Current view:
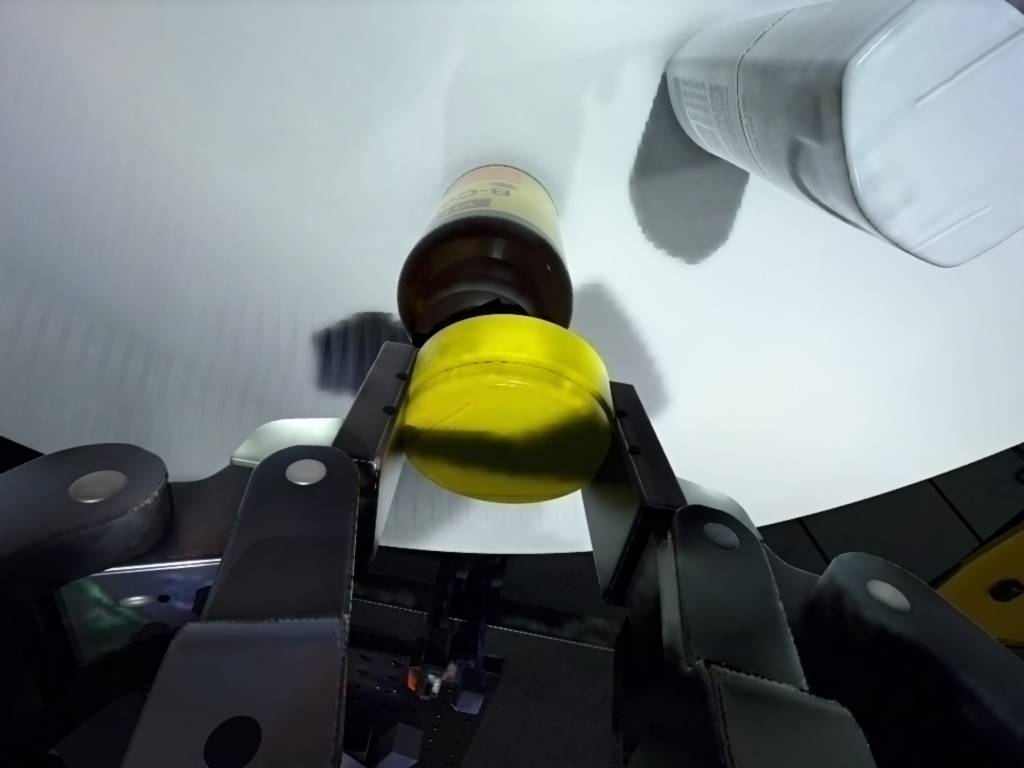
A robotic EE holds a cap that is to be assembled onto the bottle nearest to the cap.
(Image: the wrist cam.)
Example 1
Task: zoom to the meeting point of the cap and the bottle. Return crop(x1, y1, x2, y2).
crop(330, 170, 690, 530)
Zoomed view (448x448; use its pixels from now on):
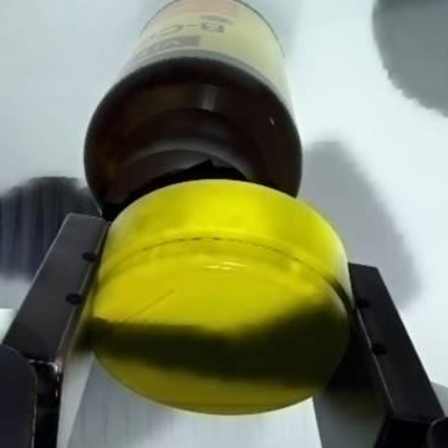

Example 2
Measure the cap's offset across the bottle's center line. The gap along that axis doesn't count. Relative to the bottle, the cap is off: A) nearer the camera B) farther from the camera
A

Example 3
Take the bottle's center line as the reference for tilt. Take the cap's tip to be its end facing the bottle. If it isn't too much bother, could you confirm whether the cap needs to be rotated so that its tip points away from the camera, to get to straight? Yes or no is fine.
Yes

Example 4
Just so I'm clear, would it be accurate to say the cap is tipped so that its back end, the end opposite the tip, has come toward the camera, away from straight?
No

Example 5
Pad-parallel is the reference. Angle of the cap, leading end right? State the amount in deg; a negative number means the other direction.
1

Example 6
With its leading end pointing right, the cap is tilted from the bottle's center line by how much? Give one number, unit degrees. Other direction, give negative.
1
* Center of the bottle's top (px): (183, 226)
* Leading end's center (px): (223, 275)
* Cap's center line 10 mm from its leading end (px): (218, 324)
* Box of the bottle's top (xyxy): [102, 149, 265, 292]
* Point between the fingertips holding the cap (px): (217, 293)
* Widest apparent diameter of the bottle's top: 166 px
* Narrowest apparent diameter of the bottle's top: 143 px
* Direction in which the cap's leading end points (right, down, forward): [0.07, -0.73, 0.68]
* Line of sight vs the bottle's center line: 30°
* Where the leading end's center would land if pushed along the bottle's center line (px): (226, 217)
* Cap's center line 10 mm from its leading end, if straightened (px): (221, 312)
